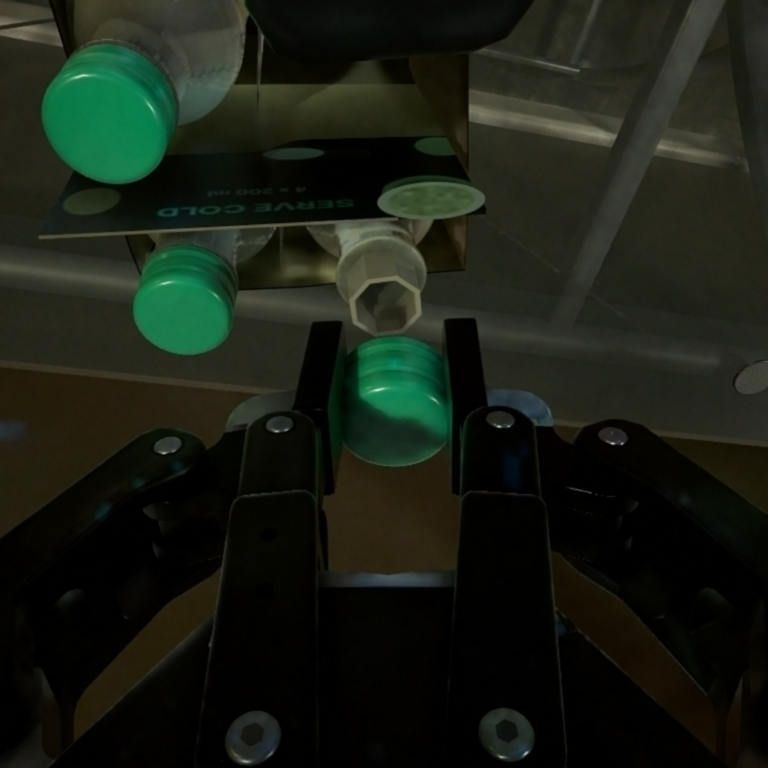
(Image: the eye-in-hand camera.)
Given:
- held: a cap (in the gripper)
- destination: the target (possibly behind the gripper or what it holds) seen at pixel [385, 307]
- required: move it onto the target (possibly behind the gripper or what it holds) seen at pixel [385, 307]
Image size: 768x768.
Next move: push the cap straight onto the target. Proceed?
Not yet. Swing the cap's back end 6 deg right, pivoting on its leading end. Move the cap 3 mm away from the camera. Then guide it straight on.
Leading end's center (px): (394, 379)
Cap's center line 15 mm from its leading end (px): (393, 424)
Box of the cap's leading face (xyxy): [338, 335, 448, 418]
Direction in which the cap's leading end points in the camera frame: [0.01, -0.66, 0.75]
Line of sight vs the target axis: 35 deg
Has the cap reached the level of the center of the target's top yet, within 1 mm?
No
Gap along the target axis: 33 mm
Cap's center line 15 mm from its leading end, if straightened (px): (400, 424)
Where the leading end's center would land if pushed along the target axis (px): (381, 298)
